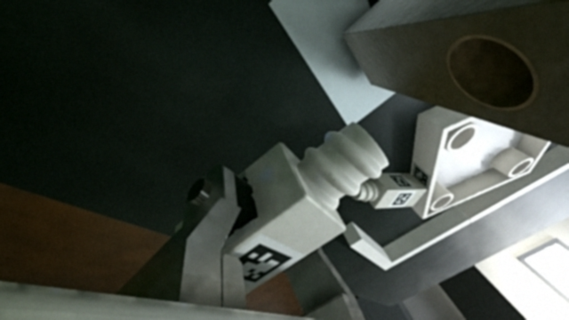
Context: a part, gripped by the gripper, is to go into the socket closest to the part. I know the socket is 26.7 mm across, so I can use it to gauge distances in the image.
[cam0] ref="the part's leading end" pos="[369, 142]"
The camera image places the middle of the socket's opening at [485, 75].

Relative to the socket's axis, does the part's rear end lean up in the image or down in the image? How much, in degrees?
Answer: up, 0.1°

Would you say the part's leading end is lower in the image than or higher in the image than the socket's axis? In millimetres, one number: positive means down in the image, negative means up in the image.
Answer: -4.2

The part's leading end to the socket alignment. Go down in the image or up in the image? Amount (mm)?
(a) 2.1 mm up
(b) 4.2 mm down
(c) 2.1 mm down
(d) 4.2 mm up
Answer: b

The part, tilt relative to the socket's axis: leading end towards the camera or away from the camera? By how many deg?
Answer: away, 1.4°

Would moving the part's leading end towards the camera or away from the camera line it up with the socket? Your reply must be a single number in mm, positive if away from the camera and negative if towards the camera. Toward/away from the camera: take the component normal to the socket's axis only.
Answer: 2.5
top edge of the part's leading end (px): [352, 122]
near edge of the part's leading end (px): [373, 139]
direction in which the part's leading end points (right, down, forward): [0.77, -0.60, -0.20]
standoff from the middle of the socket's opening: 40.7 mm
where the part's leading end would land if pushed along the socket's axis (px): [479, 62]
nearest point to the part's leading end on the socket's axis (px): [376, 152]
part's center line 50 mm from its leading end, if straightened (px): [266, 218]
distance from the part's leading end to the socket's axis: 4.9 mm
